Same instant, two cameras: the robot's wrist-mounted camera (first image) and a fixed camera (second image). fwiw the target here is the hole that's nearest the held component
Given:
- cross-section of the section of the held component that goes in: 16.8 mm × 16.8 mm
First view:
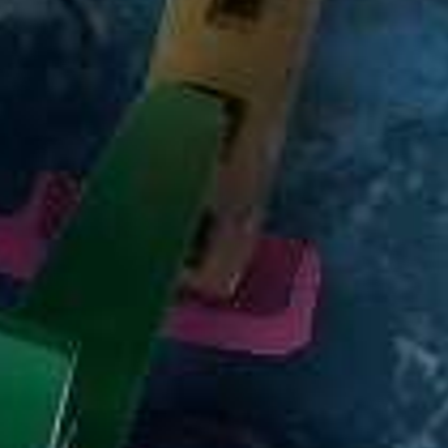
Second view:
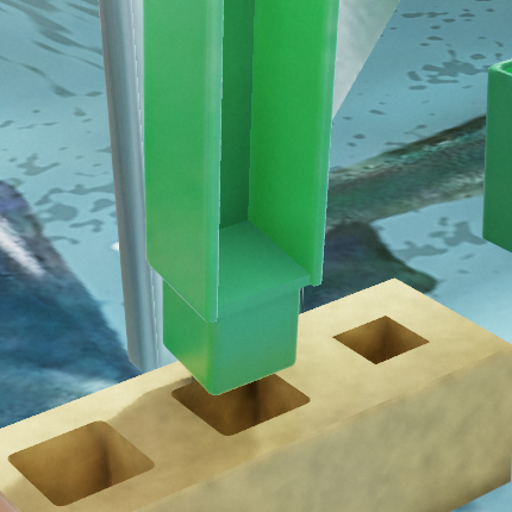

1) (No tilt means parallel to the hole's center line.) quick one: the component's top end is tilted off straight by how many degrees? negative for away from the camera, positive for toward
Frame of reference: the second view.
+8°
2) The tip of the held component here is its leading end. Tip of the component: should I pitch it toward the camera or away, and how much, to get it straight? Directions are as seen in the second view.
Toward, 8°
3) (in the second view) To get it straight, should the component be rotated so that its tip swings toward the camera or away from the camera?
Toward the camera
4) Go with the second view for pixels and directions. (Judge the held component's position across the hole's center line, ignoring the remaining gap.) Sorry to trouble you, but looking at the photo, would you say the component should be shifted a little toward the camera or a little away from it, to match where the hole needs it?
toward
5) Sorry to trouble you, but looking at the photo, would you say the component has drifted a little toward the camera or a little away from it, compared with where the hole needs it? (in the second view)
away
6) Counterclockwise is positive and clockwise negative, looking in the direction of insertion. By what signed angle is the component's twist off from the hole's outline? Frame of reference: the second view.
-3°
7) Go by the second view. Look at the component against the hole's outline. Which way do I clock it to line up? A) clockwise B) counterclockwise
B
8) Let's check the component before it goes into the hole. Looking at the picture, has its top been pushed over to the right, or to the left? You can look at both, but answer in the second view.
Right
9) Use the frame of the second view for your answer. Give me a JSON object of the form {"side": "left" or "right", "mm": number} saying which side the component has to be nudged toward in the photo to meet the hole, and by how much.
{"side": "right", "mm": 1.5}
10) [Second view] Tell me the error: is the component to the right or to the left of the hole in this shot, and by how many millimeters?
To the left, 1.5 millimeters
